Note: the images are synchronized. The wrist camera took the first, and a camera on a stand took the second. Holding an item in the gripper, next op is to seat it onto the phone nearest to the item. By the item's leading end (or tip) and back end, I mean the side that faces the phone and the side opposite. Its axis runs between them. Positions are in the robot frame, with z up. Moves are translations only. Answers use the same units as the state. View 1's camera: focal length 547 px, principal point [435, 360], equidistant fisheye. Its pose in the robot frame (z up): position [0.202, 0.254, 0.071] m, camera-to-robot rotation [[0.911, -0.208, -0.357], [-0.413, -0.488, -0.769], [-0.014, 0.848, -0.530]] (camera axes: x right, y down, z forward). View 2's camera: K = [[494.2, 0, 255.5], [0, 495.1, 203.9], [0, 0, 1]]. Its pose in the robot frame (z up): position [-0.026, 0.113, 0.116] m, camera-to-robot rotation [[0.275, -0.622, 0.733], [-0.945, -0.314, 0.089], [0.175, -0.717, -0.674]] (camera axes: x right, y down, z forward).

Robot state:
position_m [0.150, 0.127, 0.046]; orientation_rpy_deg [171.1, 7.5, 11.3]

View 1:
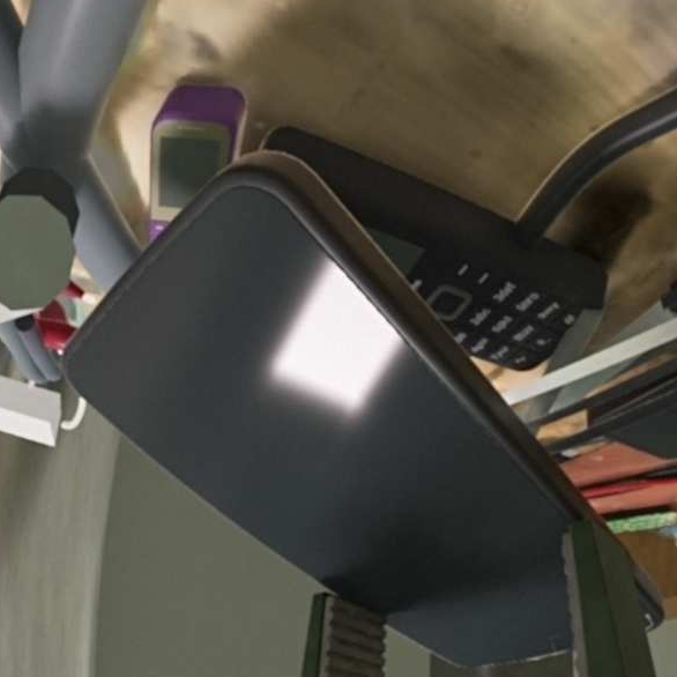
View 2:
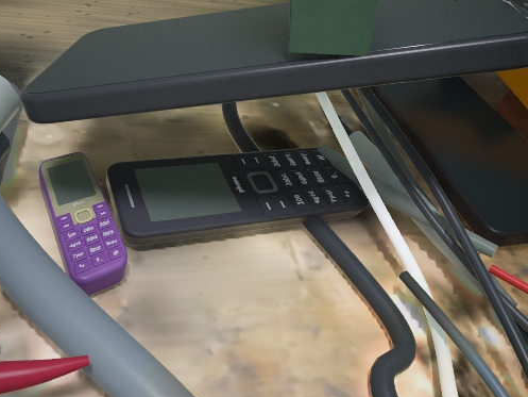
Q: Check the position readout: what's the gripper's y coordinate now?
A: 0.127
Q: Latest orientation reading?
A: [171.1, 7.5, 11.3]
